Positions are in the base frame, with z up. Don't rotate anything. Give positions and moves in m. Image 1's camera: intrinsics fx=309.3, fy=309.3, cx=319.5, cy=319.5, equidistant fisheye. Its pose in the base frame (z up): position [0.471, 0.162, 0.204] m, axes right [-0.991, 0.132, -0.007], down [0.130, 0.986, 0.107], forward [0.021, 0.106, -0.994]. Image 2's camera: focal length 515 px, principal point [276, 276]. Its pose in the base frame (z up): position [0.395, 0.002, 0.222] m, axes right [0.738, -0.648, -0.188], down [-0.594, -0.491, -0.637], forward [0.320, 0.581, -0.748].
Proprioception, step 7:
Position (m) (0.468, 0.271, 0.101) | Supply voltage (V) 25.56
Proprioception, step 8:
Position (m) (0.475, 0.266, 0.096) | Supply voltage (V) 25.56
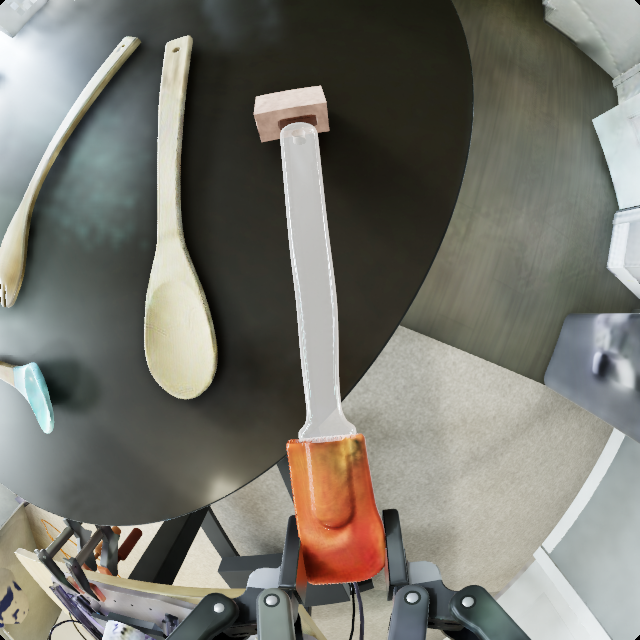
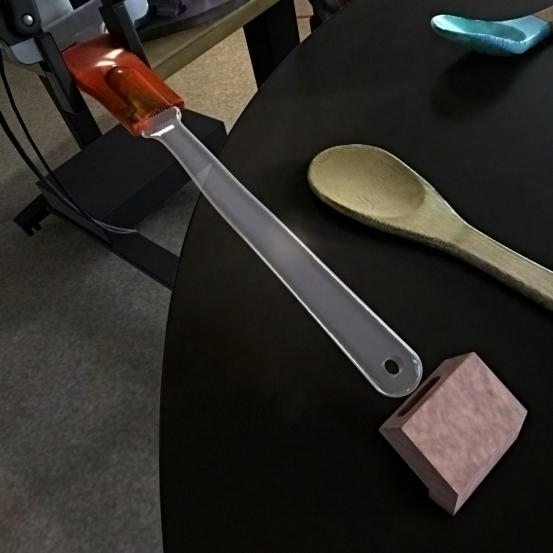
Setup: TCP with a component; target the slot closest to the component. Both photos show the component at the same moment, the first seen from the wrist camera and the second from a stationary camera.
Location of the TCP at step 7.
(0.468, 0.271, 0.101)
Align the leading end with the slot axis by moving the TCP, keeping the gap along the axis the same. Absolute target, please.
(0.475, 0.266, 0.096)
